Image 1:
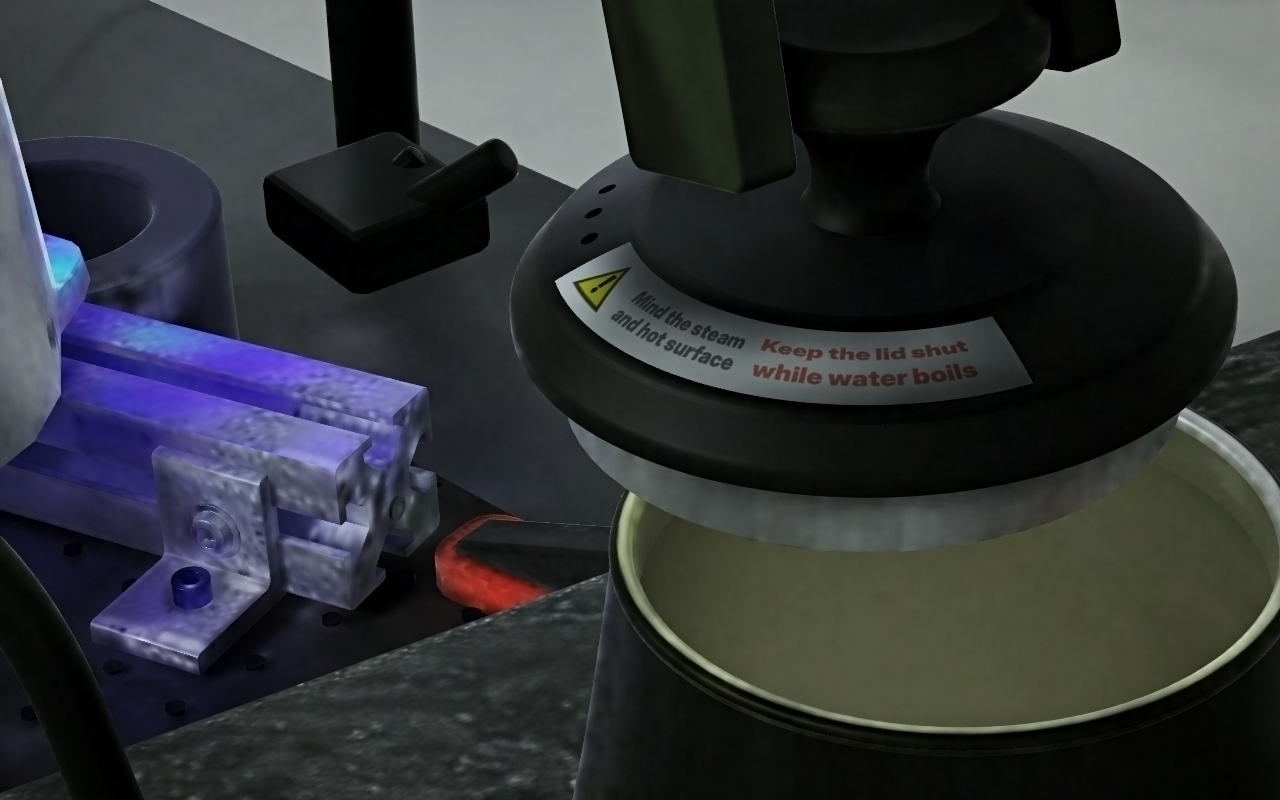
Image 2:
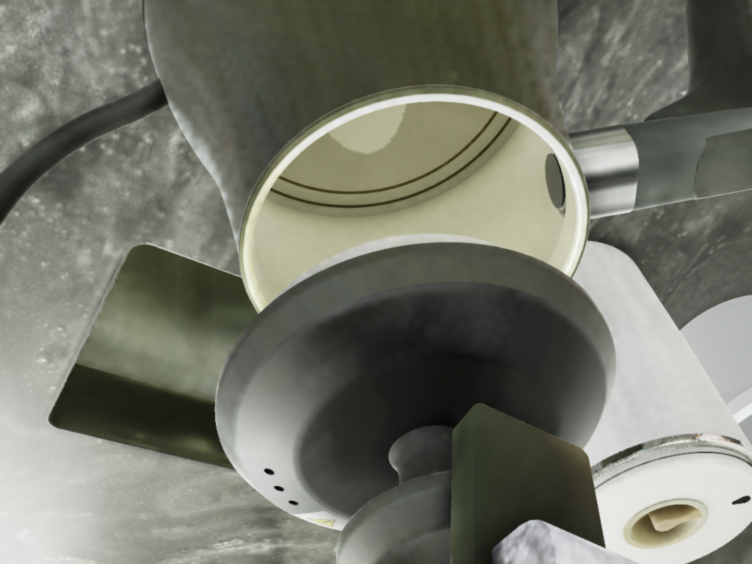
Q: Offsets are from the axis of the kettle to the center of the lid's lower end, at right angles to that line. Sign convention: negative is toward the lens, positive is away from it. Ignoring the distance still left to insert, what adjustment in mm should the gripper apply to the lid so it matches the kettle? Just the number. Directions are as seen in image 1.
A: 7
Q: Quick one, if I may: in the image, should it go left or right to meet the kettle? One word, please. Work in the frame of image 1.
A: right
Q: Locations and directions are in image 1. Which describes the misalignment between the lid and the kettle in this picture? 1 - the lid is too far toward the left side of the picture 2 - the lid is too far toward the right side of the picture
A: 1
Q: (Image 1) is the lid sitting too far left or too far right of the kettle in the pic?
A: too far left
